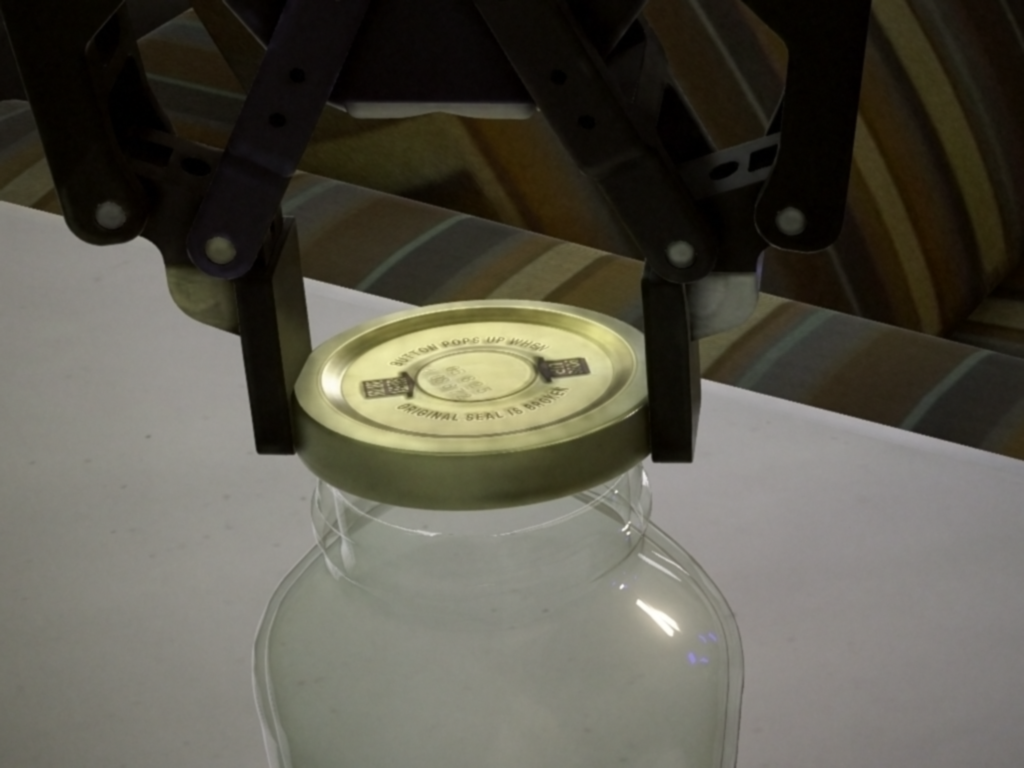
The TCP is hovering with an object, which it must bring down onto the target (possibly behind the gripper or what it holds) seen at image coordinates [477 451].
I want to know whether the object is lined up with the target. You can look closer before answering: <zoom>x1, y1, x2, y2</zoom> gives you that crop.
<zoom>110, 198, 680, 768</zoom>
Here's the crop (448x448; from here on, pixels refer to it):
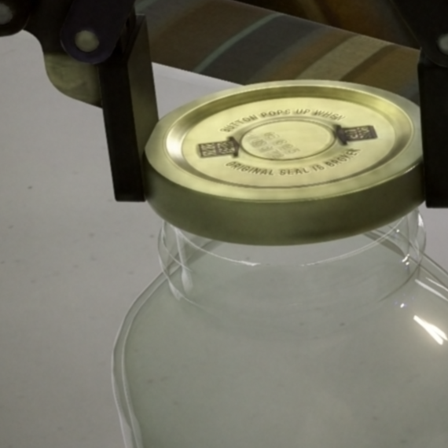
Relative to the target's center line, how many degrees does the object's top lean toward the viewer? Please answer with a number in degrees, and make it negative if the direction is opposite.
-5
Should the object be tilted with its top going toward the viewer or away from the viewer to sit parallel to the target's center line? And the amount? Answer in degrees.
Toward, 5°
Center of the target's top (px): x=288, y=199
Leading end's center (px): x=291, y=180
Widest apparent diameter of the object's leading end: 293 px
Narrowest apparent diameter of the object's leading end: 126 px
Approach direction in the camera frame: [0.05, 0.86, 0.50]
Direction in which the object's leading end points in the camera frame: [0.06, 0.91, 0.42]
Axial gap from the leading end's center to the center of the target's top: 5.1 mm
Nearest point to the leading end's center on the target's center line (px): x=287, y=179
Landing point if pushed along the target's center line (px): x=292, y=199
